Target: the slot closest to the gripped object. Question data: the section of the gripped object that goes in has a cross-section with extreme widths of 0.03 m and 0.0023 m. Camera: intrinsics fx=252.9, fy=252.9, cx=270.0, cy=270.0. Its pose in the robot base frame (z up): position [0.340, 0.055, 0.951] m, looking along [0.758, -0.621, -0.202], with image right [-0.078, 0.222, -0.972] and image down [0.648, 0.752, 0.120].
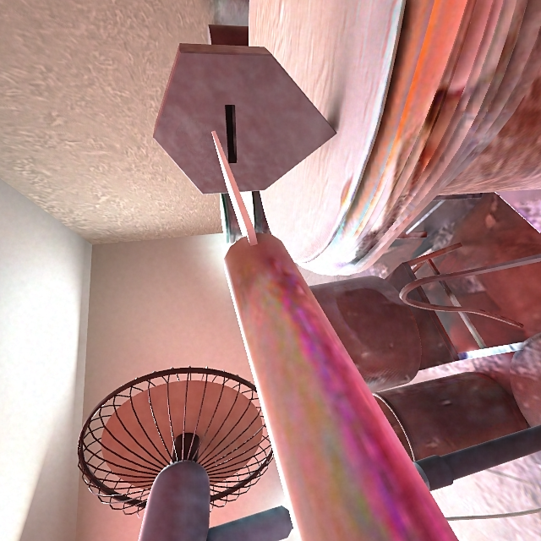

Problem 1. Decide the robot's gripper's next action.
Swing the gripped object's tail end 4° to the left and 7° away from the viewer, pivoting on its leading end. Roll it 10° clockwise, as seen from its tail end. Move the gripped object 9.2 mm to the right and 2.9 mm toward the viewer. Then slide it straight in.
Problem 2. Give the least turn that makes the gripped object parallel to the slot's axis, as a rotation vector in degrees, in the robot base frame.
[3, 0, -8]
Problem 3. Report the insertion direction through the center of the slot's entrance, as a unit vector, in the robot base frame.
[0.00, -1.00, 0.00]
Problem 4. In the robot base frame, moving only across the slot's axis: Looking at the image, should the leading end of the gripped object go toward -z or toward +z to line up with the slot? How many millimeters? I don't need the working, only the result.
8.5 mm -z
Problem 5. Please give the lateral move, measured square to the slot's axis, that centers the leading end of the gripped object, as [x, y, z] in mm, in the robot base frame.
[-4.6, 0.0, -8.5]
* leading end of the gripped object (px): (221, 160)
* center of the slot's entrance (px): (231, 136)
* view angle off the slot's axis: 23°
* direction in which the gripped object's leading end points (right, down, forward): [-0.28, -0.65, 0.71]
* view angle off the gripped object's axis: 19°
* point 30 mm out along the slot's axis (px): (238, 160)
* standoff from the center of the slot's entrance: 19.7 mm
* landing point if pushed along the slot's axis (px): (217, 144)
